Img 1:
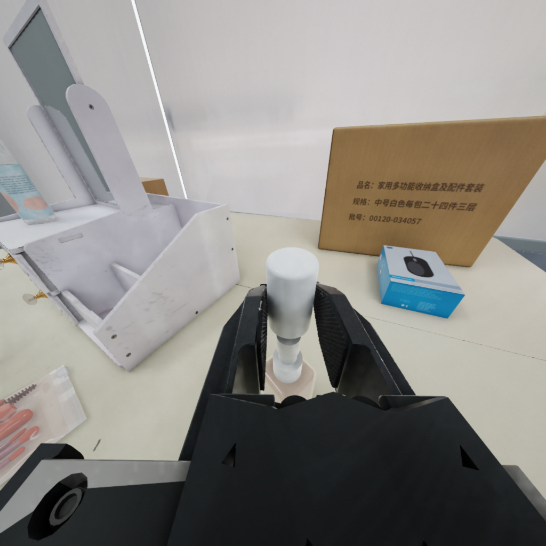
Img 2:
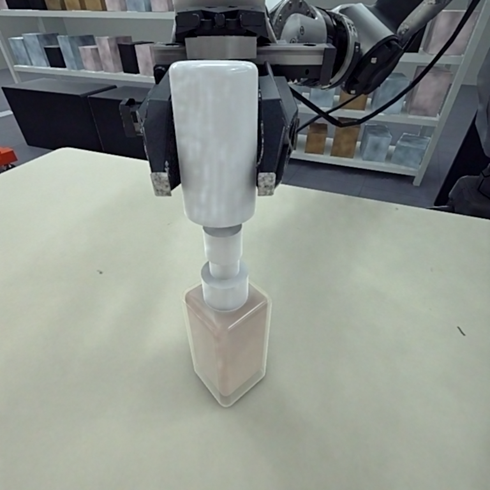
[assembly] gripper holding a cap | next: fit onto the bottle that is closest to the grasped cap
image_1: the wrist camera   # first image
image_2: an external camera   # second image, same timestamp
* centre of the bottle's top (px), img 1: [288, 333]
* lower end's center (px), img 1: [289, 320]
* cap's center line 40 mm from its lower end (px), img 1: [292, 263]
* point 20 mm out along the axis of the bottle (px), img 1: [289, 309]
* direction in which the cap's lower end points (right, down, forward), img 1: [0.02, 0.78, 0.62]
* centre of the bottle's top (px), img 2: [222, 223]
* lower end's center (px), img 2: [220, 209]
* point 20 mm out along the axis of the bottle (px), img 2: [219, 172]
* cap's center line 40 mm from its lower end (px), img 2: [214, 73]
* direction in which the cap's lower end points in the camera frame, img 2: [-0.01, 0.83, 0.56]
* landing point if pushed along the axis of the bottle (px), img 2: [221, 228]
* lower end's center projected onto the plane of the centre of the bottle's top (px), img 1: [288, 329]

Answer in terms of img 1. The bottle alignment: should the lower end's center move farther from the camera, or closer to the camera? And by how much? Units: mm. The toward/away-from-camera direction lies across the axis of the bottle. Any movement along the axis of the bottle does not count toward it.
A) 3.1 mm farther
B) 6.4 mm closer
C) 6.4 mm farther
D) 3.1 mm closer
D

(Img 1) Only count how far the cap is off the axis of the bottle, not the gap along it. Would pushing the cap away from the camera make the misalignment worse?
Yes

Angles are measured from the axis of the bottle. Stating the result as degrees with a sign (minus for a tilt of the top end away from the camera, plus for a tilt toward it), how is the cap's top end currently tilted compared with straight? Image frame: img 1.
+4°

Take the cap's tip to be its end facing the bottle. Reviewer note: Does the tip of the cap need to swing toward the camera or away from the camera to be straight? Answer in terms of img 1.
The tip needs to swing 4° toward the camera.
